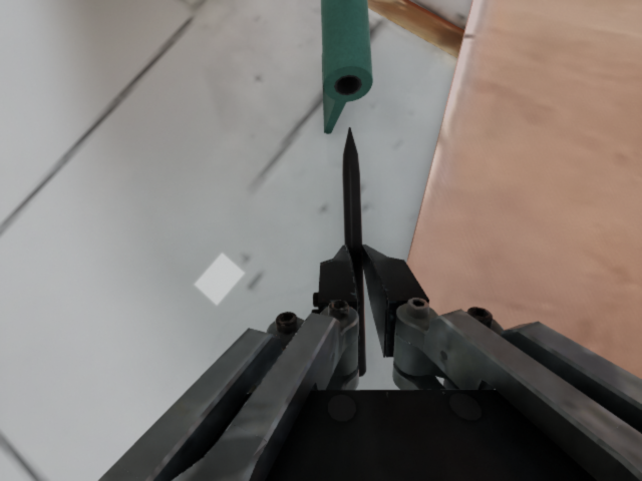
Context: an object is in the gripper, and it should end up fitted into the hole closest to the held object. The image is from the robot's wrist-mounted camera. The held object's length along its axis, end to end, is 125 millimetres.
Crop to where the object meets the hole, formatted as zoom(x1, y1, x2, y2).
zoom(260, 50, 410, 200)
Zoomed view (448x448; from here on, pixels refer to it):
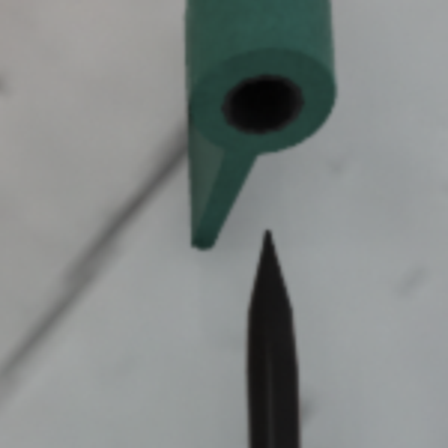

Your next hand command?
Tilt the object's tail end 9 degrees nearer to the camera, pivoting on its leading end. Shift the object 1.7 mm nearer to the camera. Then guide it straight in.

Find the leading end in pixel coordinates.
(267, 231)

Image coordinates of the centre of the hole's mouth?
(262, 106)

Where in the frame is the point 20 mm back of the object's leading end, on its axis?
(271, 347)

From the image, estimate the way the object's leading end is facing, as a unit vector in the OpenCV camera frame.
[-0.03, -1.00, 0.01]

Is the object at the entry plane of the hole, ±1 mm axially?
No

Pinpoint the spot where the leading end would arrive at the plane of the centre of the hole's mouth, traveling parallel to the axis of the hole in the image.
(261, 113)

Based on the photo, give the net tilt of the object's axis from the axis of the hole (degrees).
9 degrees
